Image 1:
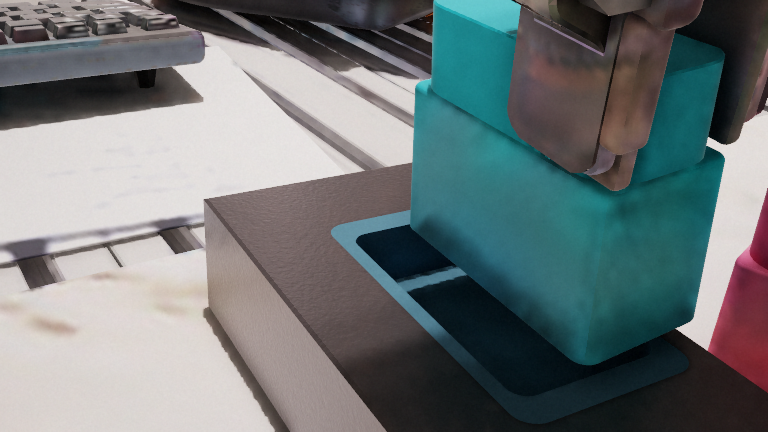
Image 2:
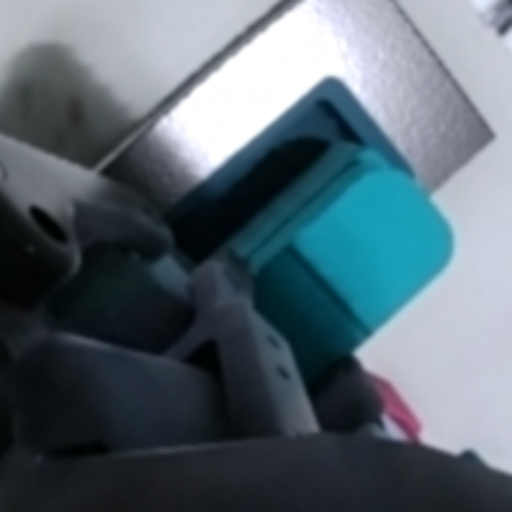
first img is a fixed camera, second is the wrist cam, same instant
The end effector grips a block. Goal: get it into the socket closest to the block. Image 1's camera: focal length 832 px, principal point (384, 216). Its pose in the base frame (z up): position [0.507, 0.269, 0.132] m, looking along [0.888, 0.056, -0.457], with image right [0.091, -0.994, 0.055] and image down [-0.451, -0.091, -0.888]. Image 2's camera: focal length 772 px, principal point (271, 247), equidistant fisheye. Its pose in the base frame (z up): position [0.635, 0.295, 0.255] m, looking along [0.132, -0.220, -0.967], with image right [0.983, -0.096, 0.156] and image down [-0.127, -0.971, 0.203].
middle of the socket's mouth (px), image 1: (490, 288)
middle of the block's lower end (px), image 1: (539, 266)
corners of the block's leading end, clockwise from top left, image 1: (403, 223), (508, 190), (702, 317), (583, 371)
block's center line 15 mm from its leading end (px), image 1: (545, 208)
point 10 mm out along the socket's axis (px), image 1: (495, 250)
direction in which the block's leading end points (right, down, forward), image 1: [0.00, 0.86, 0.50]
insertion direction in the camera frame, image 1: [-0.06, 0.89, 0.46]
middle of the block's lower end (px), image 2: (297, 250)
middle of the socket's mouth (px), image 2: (274, 214)
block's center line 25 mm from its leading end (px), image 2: (309, 266)
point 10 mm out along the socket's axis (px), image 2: (280, 220)
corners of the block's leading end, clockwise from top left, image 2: (178, 284), (342, 135), (413, 218), (253, 362)
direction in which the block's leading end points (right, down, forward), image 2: [-0.10, -0.16, 0.98]
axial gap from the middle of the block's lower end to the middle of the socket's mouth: 4.0 mm
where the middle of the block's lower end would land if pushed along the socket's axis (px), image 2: (295, 248)
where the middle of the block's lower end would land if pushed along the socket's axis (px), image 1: (537, 281)

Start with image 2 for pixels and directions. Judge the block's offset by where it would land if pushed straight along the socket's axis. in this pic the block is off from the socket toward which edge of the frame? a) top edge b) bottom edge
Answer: b

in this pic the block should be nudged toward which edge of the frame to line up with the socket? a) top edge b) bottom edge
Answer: a

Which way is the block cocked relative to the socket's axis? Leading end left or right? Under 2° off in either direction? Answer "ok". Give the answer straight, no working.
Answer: right

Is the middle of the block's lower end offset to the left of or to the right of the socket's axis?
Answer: right

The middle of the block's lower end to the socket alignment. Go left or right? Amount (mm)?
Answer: 6.1 mm left

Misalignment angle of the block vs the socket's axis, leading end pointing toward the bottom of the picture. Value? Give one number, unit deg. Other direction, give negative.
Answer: 3

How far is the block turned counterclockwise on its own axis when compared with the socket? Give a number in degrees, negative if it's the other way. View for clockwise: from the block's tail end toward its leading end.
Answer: 2

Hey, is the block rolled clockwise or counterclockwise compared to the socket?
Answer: counterclockwise

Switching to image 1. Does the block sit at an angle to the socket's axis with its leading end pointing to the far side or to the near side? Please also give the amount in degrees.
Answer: 4° to the far side
